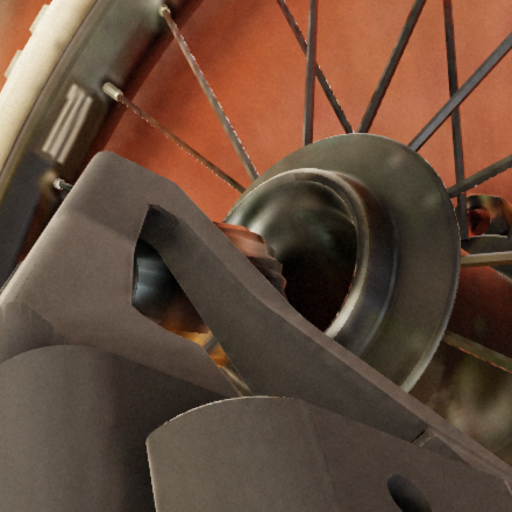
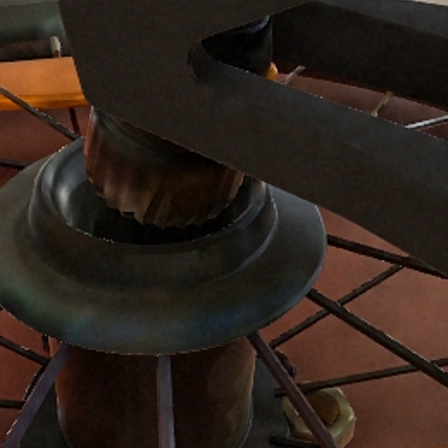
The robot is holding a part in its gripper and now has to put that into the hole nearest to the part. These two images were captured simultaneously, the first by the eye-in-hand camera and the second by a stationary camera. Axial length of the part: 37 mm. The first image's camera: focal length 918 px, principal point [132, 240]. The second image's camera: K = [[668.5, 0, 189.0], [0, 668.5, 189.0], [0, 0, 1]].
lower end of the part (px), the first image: [238, 297]
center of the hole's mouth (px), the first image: [272, 269]
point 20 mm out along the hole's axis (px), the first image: [189, 227]
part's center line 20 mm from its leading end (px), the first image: [151, 286]
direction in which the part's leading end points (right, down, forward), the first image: [0.75, 0.12, 0.65]
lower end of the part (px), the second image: [160, 178]
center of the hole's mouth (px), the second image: [152, 176]
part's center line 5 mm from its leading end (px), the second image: [166, 153]
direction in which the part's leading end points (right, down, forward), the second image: [-0.20, 0.71, 0.68]
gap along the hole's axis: 4.1 mm
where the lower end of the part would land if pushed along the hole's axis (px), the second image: [160, 199]
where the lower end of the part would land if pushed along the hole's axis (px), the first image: [254, 304]
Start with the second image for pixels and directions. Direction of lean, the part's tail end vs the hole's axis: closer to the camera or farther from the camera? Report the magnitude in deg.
closer, 9.8°
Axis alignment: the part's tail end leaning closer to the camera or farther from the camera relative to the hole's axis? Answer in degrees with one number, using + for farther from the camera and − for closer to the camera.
-9.8
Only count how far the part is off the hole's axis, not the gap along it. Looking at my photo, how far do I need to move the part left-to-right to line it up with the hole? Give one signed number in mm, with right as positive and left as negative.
-1.3 mm
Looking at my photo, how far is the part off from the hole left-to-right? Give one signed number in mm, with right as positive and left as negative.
+1.3 mm
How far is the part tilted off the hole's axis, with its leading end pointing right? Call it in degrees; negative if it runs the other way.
-9.8
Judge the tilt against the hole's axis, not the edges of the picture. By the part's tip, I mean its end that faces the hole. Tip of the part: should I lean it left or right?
Right.
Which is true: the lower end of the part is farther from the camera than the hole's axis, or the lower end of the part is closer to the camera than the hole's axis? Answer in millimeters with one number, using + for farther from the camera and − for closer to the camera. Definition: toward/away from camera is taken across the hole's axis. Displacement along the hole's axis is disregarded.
-6.6
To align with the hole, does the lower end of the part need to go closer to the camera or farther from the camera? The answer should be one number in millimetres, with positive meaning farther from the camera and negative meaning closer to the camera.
+6.6
